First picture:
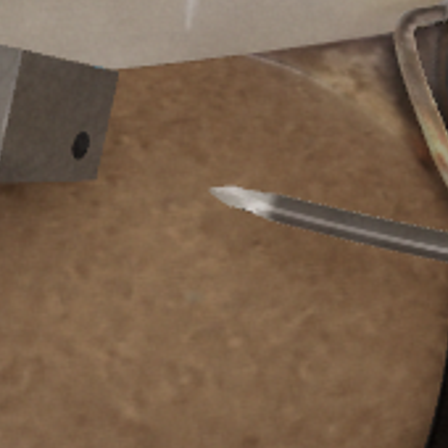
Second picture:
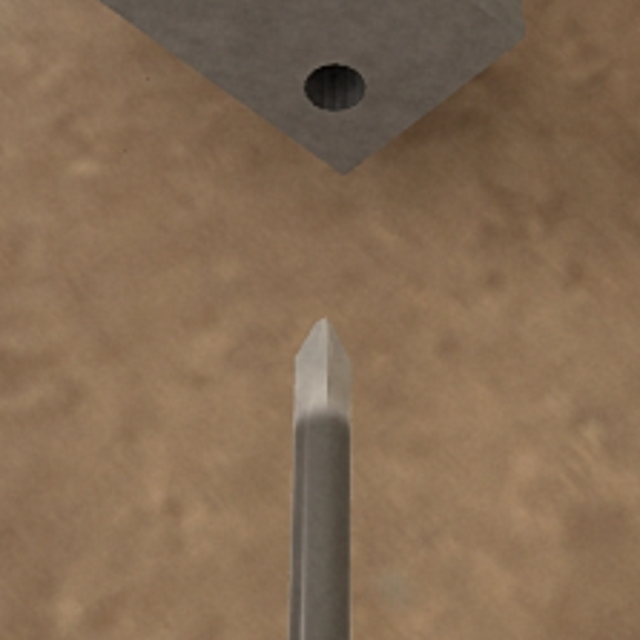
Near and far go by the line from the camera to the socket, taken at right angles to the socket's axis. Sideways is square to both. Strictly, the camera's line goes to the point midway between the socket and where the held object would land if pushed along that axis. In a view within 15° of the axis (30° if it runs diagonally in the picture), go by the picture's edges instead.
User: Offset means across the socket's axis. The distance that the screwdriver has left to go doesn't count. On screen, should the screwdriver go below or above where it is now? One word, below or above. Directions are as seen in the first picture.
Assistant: above
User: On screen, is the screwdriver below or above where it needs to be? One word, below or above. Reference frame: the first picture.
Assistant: below
